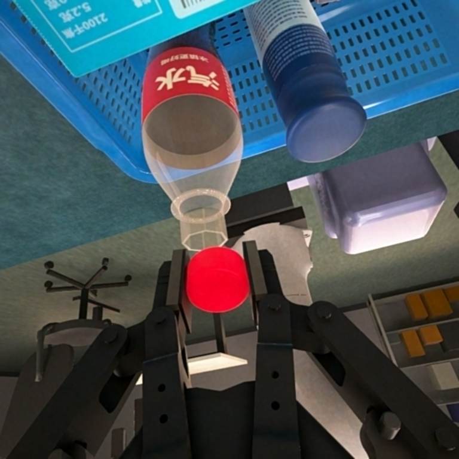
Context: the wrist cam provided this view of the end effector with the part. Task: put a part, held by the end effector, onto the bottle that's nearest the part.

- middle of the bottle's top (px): [205, 241]
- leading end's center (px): [216, 268]
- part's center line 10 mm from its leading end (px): [217, 282]
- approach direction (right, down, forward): [-0.14, -0.86, 0.49]
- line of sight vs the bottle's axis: 62°
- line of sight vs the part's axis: 40°
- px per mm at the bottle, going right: 1.9
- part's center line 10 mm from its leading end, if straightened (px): [219, 287]
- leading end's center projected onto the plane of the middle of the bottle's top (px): [213, 242]
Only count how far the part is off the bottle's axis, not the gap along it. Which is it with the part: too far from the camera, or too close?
Too far from the camera, 2.6 mm.
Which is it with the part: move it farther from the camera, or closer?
Move it closer to the camera, 2.6 mm.
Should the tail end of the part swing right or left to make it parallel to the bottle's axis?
right
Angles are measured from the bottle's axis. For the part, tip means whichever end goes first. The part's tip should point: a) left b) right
a
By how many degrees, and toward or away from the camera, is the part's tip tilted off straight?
27 degrees, away from the camera.
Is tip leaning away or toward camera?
away
